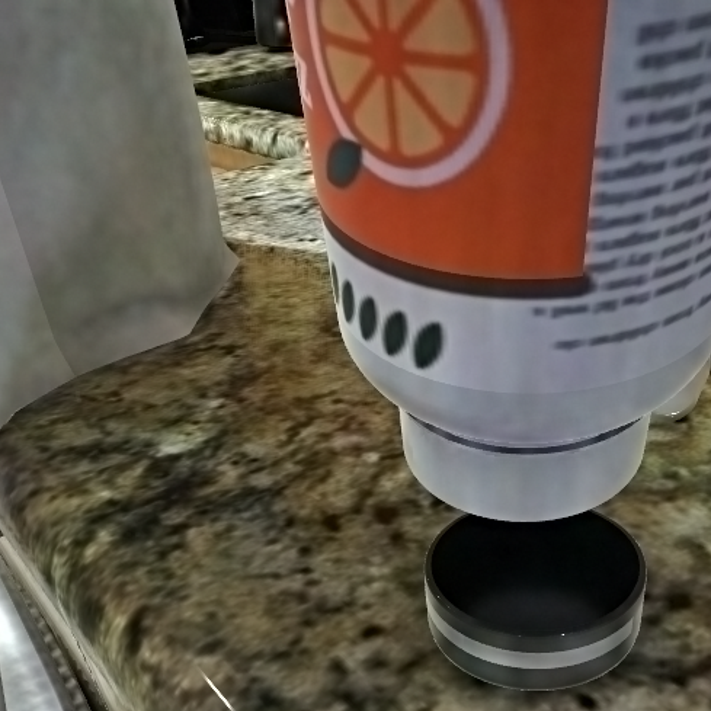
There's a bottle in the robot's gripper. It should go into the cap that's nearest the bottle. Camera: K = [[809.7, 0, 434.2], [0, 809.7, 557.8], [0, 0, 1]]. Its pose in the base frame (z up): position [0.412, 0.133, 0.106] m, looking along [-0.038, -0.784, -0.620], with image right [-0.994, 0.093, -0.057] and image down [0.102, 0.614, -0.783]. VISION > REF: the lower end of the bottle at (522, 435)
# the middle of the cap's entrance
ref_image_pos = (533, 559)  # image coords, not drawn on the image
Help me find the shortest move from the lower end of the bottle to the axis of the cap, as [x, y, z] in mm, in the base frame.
[-3.2, -4.4, 0.0]
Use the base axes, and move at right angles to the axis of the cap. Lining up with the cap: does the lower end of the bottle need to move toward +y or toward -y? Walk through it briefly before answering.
Move to the right ≈ 2.3 mm, along [-0.98, 0.19, 0.00]
Move further from the camera ≈ 5.0 mm, along [-0.19, -0.98, 0.00]
y: 2.3 × 0.19 + 5.0 × -0.98 = -4.5 mm
=> -y
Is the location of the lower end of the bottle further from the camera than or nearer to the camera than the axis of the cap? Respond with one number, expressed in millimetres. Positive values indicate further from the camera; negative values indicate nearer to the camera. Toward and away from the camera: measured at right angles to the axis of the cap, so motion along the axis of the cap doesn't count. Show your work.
Lower end at (522, 435), cap at (533, 559)
Gap along the axis ≈ 28.5 mm
Pushed straight in, it lands at (520, 577)
Its miss has a component of 17.7 px nearer to the camera
Scale that way ≈ 3.55 px/mm
Offset = 17.7 / 3.55 = 5.0 mm
=> -5.0
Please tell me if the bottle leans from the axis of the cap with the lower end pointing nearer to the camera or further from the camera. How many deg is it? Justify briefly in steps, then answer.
If it were straight, the bottle would be seen about 60° from end-on
It's seen about 50° from end-on
Its upper end leans 60 - 50 = 10° nearer to the camera, so its lower end points further from the camera
=> further, 10 deg
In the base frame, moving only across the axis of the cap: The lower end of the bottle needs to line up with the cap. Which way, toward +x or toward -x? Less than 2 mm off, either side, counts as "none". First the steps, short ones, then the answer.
Move to the right ≈ 2.3 mm, along [-0.98, 0.19, 0.00]
Move further from the camera ≈ 5.0 mm, along [-0.19, -0.98, 0.00]
x: 2.3 × -0.98 + 5.0 × -0.19 = -3.2 mm
=> -x
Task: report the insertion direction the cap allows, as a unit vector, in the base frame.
[0.00, 0.00, -1.00]
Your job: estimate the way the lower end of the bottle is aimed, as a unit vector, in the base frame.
[-0.01, -0.18, -0.98]
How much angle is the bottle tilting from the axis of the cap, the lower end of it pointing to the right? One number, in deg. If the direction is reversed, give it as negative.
-1
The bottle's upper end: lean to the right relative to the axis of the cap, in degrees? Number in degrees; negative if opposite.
1
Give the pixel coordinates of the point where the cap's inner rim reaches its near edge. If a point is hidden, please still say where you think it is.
(533, 631)
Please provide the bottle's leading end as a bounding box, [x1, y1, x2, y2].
[403, 363, 644, 521]
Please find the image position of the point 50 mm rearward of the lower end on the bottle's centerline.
(535, 77)
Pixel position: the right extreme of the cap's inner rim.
(640, 561)
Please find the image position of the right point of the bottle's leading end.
(644, 437)
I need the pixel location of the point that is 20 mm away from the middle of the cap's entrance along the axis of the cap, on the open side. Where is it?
(536, 465)
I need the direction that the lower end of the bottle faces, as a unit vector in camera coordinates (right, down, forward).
[0.05, 0.65, 0.75]
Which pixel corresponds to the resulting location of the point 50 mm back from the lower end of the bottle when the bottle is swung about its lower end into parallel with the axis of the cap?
(526, 56)
